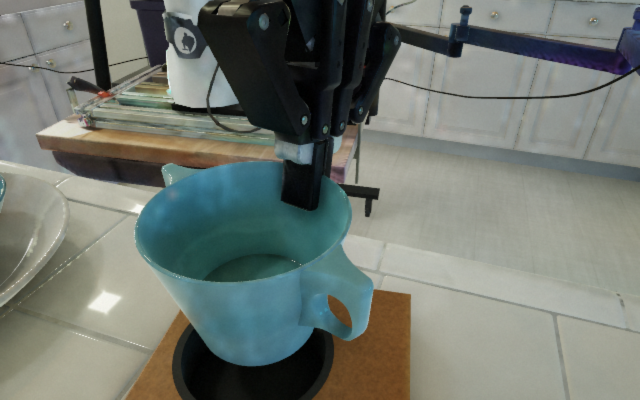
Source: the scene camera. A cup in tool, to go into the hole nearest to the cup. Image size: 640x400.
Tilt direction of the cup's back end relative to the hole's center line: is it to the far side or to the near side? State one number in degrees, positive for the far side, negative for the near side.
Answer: 0
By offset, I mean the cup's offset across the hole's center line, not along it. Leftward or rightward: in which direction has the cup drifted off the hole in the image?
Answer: Rightward
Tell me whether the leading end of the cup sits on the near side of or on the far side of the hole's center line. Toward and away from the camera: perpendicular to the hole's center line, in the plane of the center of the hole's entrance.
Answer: far side
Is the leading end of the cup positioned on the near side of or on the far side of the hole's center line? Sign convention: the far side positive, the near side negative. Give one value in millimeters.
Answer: 17
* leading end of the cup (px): (259, 319)
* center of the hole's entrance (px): (254, 348)
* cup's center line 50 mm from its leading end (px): (250, 248)
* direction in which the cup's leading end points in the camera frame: [0.01, 0.84, 0.54]
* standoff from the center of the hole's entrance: 1 mm
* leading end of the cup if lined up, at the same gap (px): (254, 346)
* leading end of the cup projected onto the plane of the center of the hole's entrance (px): (259, 320)
